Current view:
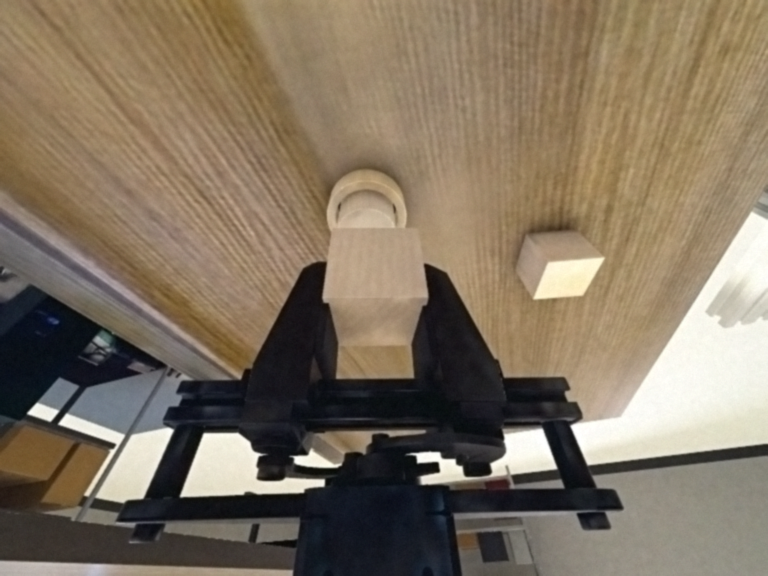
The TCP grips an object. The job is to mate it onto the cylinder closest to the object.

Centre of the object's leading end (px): (375, 257)
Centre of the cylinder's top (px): (366, 236)
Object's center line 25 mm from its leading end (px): (375, 313)
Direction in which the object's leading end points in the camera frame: [-0.02, -0.79, 0.61]
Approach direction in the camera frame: [-0.04, -0.68, 0.73]
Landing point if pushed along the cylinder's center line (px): (374, 218)
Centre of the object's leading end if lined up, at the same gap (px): (365, 277)
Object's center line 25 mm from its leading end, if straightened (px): (376, 305)

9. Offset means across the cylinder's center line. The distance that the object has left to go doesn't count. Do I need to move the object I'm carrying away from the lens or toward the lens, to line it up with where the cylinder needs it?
I need to move it away from the lens.

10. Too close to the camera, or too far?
Too close.

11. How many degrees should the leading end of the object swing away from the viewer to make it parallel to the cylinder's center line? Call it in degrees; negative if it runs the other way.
9

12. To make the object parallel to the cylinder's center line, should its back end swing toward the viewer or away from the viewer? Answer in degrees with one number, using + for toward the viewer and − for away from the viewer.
9
